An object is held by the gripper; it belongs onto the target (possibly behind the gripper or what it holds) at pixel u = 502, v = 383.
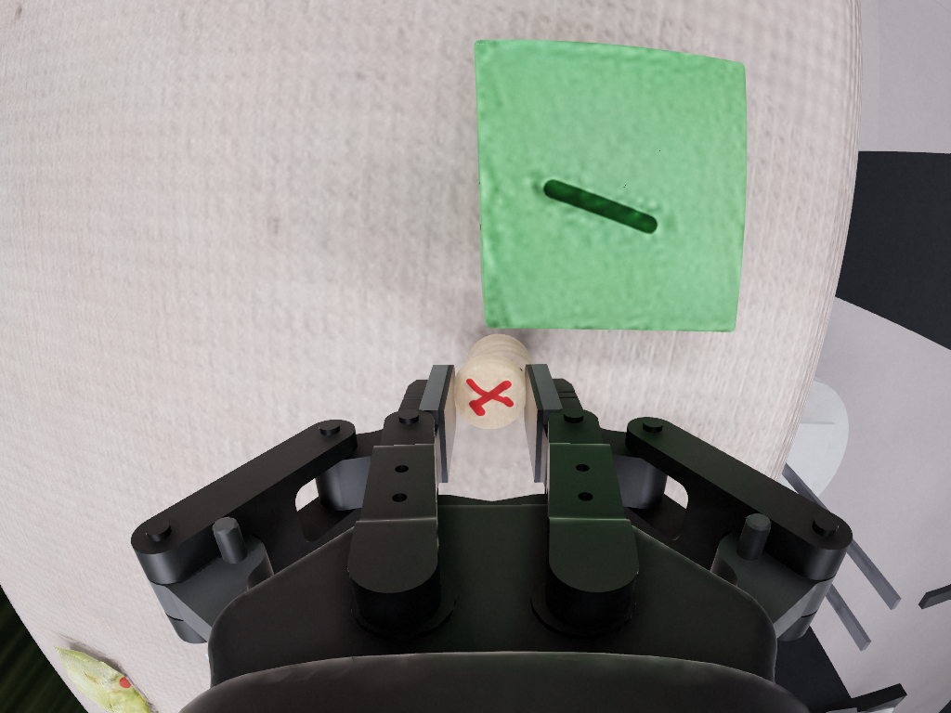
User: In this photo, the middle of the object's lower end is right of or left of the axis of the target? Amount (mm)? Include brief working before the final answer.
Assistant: Leading end at (490, 385), target at (502, 383)
Gap along the axis ≈ 5.9 mm
Pushed straight on, it lands at (489, 379)
Its miss has a component of 12.8 px left
Scale that way ≈ 2.86 px/mm
Offset = 12.8 / 2.86 = 4.5 mm
Answer: left, 4.5 mm

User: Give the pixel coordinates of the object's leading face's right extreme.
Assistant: (524, 384)

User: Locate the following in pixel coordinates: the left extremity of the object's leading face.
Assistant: (455, 387)

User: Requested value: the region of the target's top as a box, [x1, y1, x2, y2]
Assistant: [469, 352, 536, 413]

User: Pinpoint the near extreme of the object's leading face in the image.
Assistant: (488, 352)

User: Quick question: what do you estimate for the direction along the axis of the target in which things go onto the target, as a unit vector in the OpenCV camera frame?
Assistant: [0.02, -0.34, 0.94]

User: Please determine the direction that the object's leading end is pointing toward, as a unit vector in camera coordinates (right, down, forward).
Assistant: [0.02, -0.33, 0.94]

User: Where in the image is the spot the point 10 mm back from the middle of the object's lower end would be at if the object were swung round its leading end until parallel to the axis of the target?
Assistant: (490, 398)
